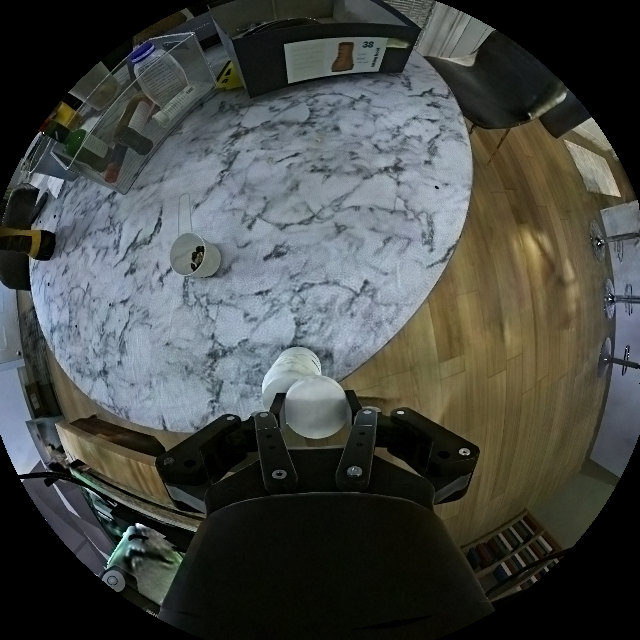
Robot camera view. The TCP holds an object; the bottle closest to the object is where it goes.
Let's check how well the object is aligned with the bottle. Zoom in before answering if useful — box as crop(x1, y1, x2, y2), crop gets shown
crop(190, 300, 380, 490)
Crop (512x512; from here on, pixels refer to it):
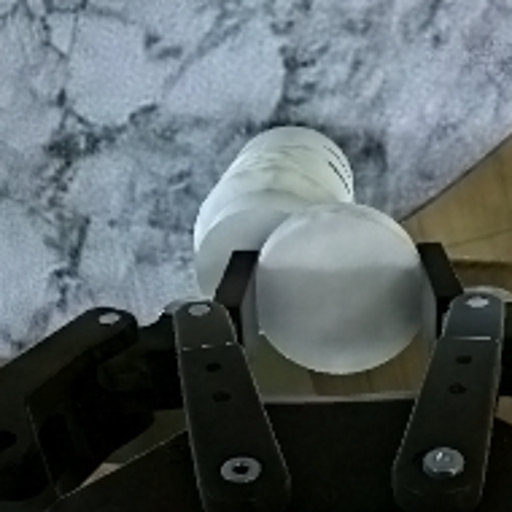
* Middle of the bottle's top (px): (264, 274)
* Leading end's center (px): (339, 281)
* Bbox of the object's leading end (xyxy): [256, 201, 423, 355]
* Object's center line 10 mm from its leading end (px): (339, 294)
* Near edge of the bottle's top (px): (274, 208)
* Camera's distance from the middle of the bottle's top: 18.4 cm
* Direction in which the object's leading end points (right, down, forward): [-0.01, 0.01, 1.00]
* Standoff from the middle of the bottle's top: 2.6 mm
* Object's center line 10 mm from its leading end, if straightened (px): (339, 297)

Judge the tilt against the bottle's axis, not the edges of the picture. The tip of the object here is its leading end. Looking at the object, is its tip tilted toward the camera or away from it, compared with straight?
away

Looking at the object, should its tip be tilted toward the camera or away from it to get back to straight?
toward

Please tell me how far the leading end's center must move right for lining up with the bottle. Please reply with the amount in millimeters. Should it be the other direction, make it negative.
-21.1

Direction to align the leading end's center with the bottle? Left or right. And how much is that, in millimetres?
Left, 21.1 mm
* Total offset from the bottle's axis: 21.3 mm
